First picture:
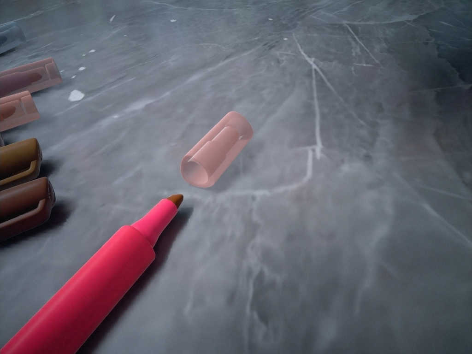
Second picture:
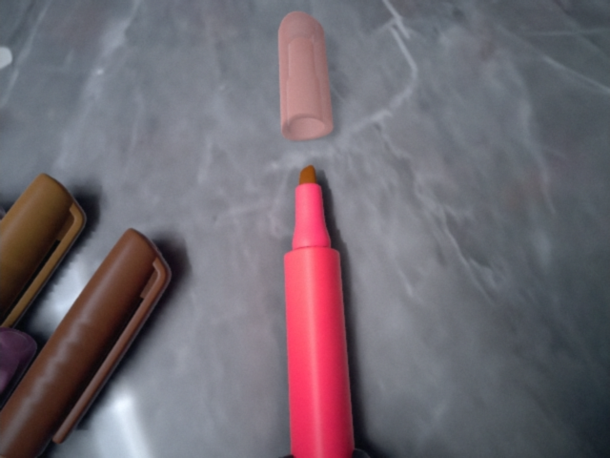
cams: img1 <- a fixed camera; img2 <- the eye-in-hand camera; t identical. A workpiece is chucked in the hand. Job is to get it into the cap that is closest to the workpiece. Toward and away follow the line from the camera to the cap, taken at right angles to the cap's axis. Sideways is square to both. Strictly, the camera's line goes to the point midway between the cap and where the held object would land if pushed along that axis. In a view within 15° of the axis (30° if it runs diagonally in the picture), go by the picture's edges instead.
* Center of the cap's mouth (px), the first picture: [195, 173]
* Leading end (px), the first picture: [181, 194]
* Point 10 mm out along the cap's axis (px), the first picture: [181, 188]
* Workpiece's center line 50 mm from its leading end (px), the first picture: [87, 297]
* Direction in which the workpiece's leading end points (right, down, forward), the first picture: [0.47, -0.58, 0.66]
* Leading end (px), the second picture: [308, 164]
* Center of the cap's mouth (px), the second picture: [305, 128]
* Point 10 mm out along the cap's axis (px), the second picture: [307, 159]
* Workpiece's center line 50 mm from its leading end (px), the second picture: [318, 342]
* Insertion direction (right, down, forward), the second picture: [-0.05, -0.96, 0.26]
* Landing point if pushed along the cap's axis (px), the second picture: [306, 132]
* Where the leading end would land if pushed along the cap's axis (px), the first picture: [196, 177]
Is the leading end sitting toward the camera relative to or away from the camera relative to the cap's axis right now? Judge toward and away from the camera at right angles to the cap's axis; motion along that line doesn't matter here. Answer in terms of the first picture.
Away
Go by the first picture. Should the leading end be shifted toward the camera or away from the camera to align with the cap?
Toward
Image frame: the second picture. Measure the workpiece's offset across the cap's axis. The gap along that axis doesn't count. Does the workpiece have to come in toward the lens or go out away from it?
in
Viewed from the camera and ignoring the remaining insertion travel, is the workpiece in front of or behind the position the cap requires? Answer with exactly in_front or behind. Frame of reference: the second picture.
behind
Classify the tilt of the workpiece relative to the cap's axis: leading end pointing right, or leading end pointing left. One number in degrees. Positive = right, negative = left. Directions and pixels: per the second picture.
0
